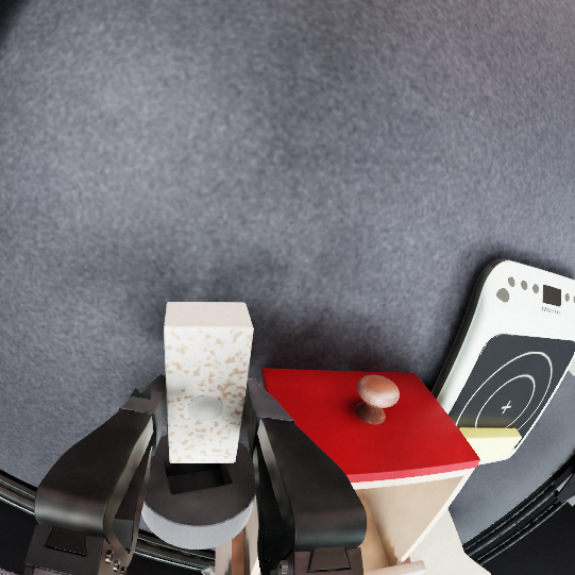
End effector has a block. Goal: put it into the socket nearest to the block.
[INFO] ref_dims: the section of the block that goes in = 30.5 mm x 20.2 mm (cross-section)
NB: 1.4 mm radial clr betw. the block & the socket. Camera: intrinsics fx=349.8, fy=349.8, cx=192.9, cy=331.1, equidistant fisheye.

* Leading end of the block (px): x=201, y=447
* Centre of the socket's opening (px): x=197, y=472
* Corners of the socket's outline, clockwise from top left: x=163, y=461, x=221, y=451, x=233, y=483, x=170, y=495
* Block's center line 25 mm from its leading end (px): x=203, y=411
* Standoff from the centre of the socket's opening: 25 mm
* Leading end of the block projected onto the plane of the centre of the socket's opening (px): x=200, y=476
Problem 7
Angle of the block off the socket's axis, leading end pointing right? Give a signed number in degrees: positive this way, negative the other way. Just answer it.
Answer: 0
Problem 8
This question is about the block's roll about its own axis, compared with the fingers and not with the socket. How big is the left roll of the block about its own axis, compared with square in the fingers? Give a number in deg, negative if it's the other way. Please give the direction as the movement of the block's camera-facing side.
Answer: -5
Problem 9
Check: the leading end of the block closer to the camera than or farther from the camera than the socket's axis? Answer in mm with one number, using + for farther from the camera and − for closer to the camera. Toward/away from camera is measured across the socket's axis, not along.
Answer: -3
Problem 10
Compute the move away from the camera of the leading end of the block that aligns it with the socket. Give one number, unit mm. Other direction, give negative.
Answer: 3
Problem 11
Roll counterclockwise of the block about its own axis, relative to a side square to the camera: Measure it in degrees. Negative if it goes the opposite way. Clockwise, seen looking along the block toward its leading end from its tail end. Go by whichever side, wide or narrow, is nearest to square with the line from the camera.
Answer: 4
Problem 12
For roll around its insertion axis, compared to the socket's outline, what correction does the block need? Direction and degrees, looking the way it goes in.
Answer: Counterclockwise 12°
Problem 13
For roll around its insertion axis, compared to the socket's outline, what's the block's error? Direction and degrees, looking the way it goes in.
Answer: Clockwise 12°
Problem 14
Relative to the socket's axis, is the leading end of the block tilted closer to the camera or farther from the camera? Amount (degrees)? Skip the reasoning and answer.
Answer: 0°
